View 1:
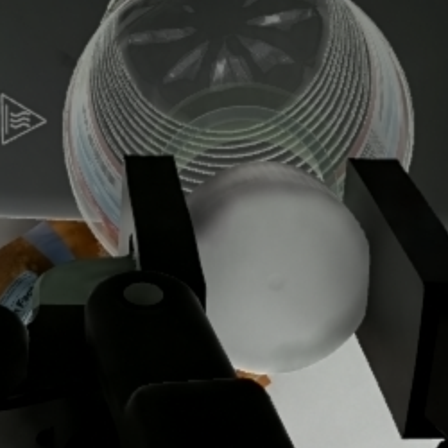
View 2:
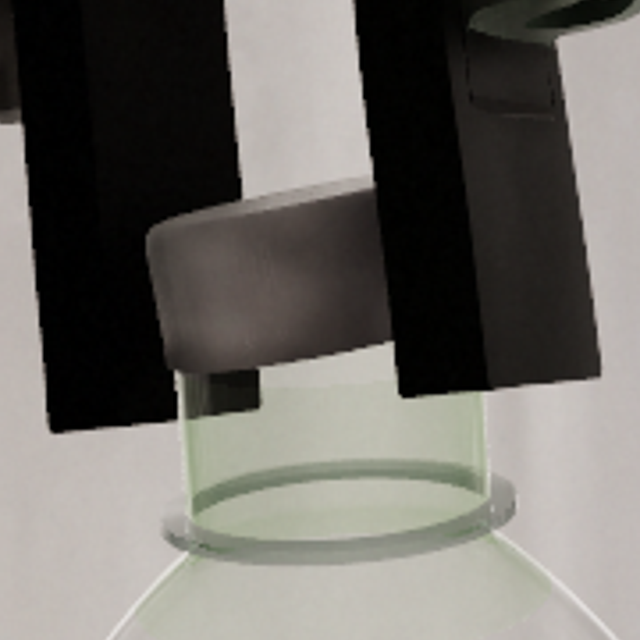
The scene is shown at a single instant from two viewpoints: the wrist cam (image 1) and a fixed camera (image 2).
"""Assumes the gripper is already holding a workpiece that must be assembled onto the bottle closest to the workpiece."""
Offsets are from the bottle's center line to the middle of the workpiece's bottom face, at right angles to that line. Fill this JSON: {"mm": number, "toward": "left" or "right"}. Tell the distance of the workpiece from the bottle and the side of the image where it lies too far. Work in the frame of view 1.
{"mm": 1.3, "toward": "right"}
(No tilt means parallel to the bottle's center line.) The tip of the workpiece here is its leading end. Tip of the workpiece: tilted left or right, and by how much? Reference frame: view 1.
Left by 8°
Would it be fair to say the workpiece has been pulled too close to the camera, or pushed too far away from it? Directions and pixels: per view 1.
pushed
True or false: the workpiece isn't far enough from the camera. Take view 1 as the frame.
False
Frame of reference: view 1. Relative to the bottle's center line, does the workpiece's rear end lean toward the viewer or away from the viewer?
Toward
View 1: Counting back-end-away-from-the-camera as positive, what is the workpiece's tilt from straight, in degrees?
-2 degrees
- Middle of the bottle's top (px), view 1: (244, 198)
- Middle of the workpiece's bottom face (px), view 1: (260, 256)
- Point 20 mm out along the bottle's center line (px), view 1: (249, 244)
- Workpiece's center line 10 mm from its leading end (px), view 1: (274, 279)
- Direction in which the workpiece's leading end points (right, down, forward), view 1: [-0.06, -0.17, 0.98]
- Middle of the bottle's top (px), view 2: (338, 496)
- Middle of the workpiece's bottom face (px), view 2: (333, 330)
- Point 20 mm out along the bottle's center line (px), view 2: (323, 242)
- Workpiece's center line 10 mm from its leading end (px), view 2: (308, 209)
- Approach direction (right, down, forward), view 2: [0.05, 1.00, 0.07]
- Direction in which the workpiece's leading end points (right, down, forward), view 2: [0.19, 0.98, 0.05]
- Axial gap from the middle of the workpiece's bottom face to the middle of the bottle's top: 12.4 mm
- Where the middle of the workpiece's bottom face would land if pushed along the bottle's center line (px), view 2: (341, 481)
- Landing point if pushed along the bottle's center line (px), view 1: (256, 226)
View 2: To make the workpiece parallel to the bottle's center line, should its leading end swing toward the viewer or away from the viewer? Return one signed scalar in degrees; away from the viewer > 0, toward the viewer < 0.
1
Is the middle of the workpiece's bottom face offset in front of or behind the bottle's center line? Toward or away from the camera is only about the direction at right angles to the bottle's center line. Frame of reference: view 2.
Behind
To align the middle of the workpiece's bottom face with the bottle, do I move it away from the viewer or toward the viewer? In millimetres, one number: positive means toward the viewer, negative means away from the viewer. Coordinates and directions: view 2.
4.8
